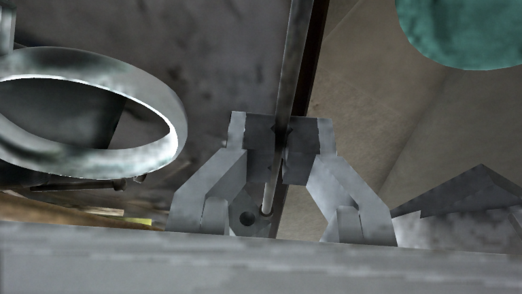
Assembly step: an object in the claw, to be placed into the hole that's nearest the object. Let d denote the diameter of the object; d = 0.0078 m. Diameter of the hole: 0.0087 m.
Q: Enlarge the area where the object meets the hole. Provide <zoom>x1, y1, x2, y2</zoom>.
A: <zoom>210, 170, 310, 270</zoom>
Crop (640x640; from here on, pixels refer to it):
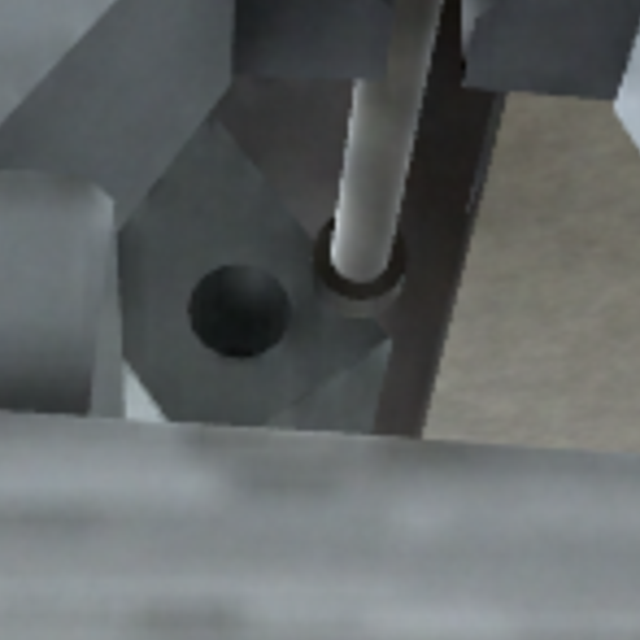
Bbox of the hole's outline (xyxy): [187, 263, 291, 358]

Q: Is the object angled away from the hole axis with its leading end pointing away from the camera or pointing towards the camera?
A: Away

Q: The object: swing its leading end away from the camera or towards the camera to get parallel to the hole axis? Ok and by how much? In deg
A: 7 degrees towards
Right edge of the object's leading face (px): x=403, y=279
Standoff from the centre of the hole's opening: 3 mm

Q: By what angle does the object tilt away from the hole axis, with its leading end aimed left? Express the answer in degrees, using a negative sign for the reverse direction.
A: -1
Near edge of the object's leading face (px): x=351, y=317
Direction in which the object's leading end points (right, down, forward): [-0.05, 0.54, 0.84]
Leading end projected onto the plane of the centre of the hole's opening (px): x=353, y=292

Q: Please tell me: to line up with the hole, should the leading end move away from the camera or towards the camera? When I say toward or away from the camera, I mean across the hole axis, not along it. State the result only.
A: Towards

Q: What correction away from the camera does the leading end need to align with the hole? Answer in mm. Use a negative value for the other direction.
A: -3
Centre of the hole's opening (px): x=239, y=310
